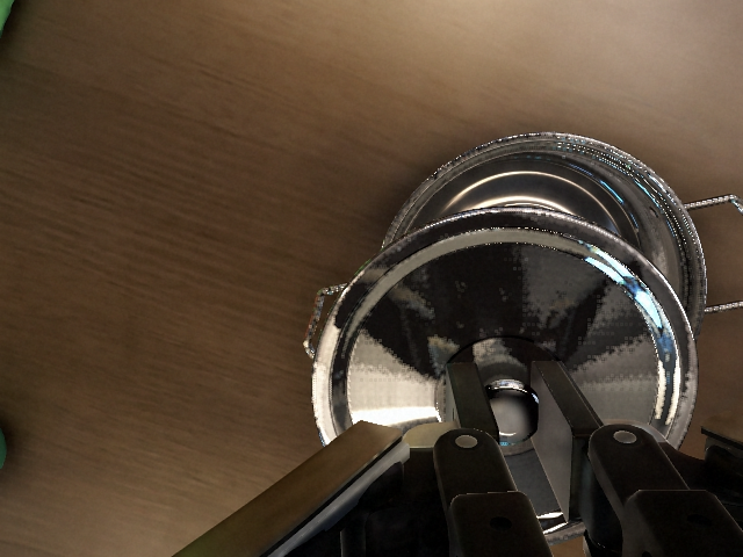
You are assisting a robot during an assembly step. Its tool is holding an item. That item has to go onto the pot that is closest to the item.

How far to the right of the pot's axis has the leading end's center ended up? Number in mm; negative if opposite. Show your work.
Leading end at x=500, y=391, pot at x=537, y=302
Gap along the axis ≈ 29.9 mm
Pushed straight on, it lands at x=484, y=354
Its miss has a component of 50.6 px left
Scale that way ≈ 3.31 px/mm
Offset = 50.6 / 3.31 = 15.3 mm
Final answer: -15.3
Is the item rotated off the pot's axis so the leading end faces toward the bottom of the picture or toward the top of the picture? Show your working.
Leading end at x=500, y=391
10 mm back along its center line: x=506, y=410
If it were straight, that would be at x=506, y=406
The difference has a component of 3.9 px toward the bottom of the picture
At about 3.79 px/mm, that's 3.9 / 3.79 = 1.0 mm
Its back end leans asin(1.0 / 10) = 6° that way, so its leading end points toward the top of the picture
Final answer: Up
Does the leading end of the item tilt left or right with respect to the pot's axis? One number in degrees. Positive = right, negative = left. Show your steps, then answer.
Leading end at x=500, y=391
10 mm back along its center line: x=506, y=410
If it were straight, that would be at x=506, y=406
The difference has a component of 0.5 px left
At about 4.07 px/mm, that's 0.5 / 4.07 = 0.1 mm
Its back end leans asin(0.1 / 10) = 1° that way, so its leading end points right
Final answer: 1
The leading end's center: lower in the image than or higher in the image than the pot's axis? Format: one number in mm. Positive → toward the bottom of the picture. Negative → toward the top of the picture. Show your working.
Leading end at x=500, y=391, pot at x=537, y=302
Gap along the axis ≈ 29.9 mm
Pushed straight on, it lands at x=484, y=354
Its miss has a component of 52.9 px toward the bottom of the picture
Scale that way ≈ 3.17 px/mm
Offset = 52.9 / 3.17 = 16.7 mm
Final answer: 16.7
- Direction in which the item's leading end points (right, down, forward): [0.04, -0.31, 0.95]
